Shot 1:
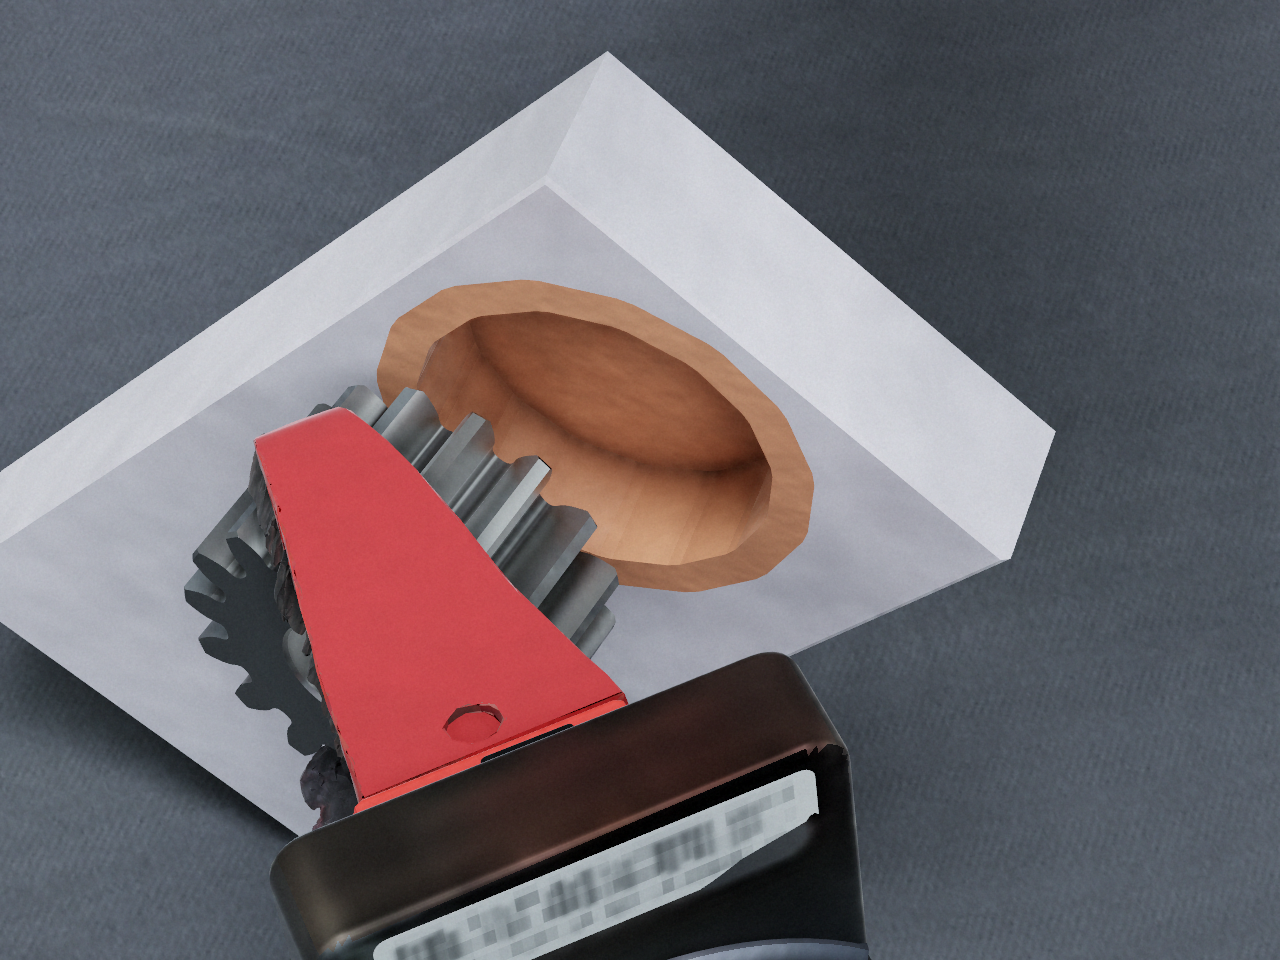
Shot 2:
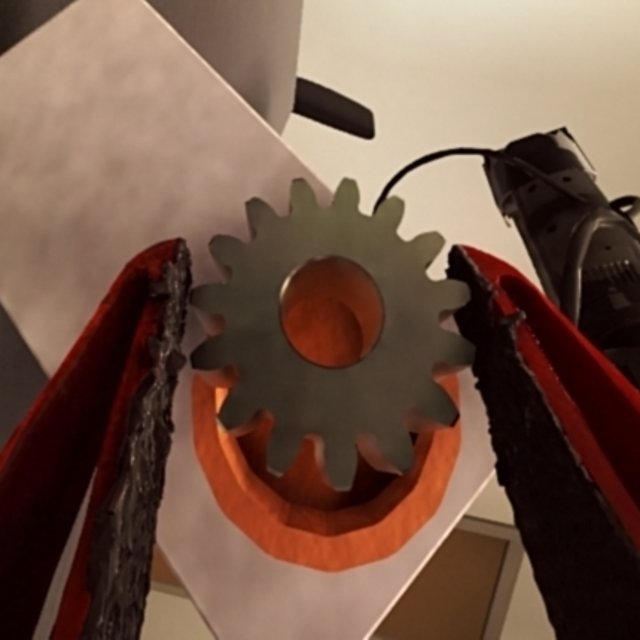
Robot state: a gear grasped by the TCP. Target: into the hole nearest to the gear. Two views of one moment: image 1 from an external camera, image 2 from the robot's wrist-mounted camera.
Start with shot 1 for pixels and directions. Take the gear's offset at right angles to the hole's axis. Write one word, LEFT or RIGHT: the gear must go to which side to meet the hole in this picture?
RIGHT
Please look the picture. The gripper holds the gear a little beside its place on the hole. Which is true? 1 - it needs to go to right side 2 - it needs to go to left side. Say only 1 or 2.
1
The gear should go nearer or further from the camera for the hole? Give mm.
Nearer, 4.5 mm.
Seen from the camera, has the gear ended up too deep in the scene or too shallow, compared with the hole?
Too deep
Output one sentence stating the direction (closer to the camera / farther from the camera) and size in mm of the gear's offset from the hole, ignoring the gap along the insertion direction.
The gear is 4.5 mm farther from the camera.
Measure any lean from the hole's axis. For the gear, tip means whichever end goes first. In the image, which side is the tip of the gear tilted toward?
Right
